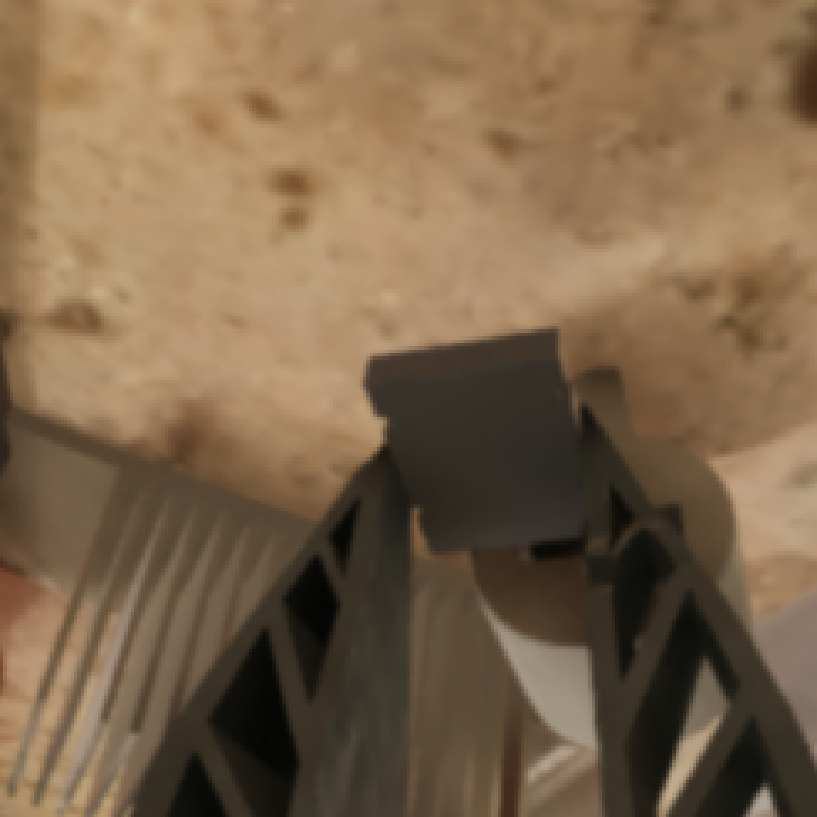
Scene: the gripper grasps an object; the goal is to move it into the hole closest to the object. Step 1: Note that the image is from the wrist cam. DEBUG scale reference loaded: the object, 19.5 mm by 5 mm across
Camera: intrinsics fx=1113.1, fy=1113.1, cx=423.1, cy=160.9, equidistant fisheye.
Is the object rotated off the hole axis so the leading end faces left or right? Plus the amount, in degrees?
3 deg left

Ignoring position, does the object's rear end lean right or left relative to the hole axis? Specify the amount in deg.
3 deg right

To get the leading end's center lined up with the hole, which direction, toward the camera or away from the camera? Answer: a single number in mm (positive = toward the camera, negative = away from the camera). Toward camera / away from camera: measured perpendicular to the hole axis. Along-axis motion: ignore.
-5

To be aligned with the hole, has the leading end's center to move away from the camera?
Yes

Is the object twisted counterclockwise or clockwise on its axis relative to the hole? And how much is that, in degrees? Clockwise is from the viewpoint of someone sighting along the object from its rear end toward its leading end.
1 deg counterclockwise

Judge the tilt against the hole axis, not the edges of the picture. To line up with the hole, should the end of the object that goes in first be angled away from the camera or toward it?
away

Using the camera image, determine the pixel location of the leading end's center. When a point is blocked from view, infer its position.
[522, 548]

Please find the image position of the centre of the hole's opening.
[600, 533]

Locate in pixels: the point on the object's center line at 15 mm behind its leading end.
[491, 454]

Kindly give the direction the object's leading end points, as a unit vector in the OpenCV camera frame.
[0.26, 0.86, 0.43]

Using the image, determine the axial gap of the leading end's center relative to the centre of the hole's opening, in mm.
9

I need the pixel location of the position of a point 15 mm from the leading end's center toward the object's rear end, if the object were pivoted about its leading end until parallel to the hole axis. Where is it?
[486, 464]

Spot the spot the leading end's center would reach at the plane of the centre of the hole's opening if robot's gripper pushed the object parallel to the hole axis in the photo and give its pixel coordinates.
[539, 590]

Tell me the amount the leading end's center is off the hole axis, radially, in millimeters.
10
